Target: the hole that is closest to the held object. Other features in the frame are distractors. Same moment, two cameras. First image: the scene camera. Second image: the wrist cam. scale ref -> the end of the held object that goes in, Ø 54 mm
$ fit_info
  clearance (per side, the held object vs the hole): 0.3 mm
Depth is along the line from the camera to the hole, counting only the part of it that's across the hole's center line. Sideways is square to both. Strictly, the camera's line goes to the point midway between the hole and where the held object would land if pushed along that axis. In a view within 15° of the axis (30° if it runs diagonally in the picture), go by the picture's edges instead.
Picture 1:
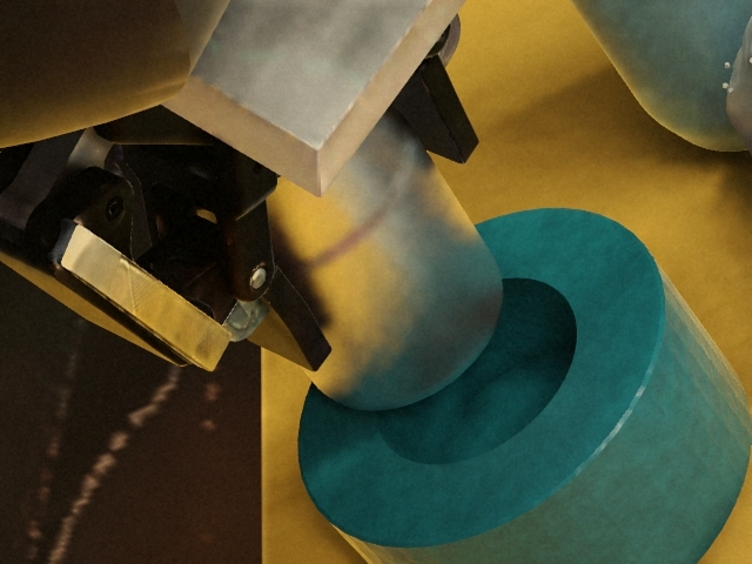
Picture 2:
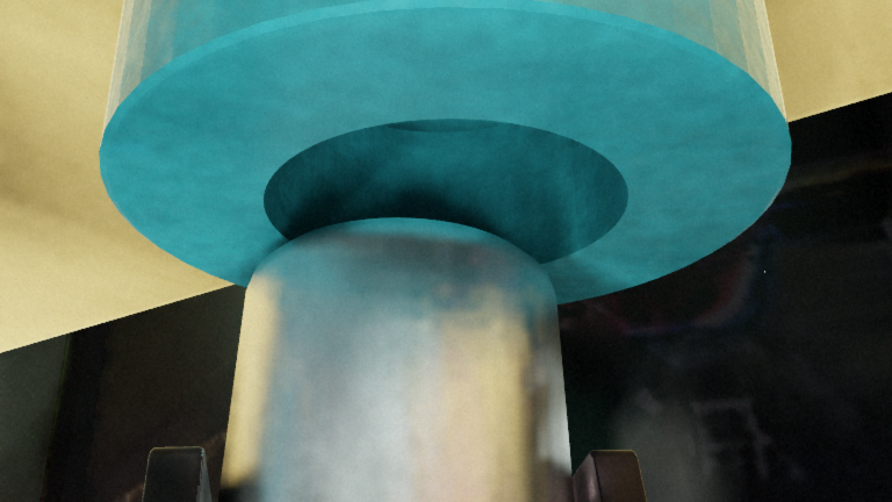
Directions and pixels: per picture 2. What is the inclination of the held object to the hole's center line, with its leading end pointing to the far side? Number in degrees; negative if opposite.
5

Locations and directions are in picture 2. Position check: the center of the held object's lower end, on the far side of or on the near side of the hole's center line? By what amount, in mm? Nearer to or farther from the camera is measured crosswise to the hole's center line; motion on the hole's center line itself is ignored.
Far side, 23 mm

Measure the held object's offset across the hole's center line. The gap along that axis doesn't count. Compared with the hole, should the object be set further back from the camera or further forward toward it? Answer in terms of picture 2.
Further forward

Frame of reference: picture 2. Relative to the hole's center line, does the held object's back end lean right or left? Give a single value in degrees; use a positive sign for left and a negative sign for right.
1
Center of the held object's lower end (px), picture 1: (411, 331)
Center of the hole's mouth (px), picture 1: (474, 369)
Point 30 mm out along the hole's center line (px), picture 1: (410, 291)
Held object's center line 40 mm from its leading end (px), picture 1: (337, 228)
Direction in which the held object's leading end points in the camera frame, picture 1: [0.45, 0.61, 0.65]
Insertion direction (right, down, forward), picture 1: [0.51, 0.61, 0.60]
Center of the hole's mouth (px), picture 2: (446, 213)
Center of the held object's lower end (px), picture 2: (402, 280)
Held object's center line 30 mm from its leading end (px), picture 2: (399, 449)
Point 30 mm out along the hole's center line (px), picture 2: (449, 408)
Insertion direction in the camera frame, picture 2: [-0.01, -0.92, 0.39]
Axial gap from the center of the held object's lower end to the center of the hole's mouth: 2 mm
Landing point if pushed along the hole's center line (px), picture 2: (402, 268)
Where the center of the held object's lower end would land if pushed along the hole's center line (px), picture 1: (416, 336)
